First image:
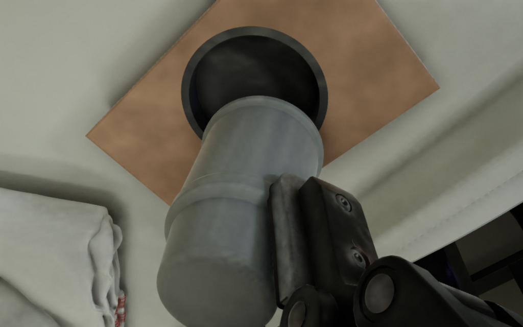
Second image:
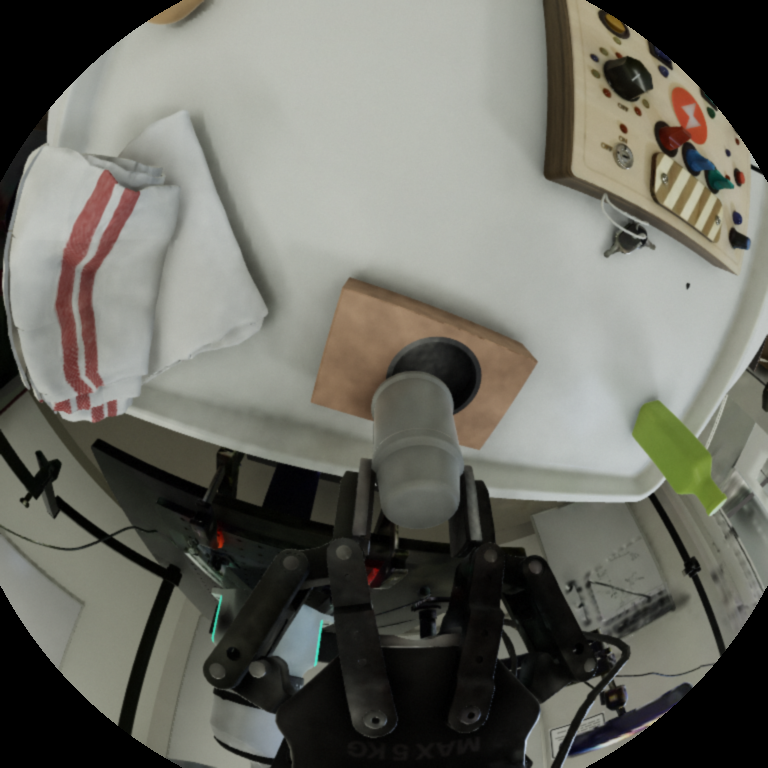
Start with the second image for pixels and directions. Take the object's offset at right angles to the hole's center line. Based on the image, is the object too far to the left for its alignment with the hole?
Yes
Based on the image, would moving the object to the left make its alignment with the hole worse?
Yes
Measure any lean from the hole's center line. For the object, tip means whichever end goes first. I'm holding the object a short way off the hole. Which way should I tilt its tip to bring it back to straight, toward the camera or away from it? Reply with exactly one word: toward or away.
toward
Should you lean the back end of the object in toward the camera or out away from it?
away
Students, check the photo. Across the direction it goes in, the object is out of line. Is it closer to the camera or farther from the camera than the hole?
Farther
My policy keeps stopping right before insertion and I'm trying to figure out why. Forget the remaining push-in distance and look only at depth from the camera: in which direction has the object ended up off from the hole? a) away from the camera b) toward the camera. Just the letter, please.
a
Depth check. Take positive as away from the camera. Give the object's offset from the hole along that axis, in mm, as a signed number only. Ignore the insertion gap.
+9
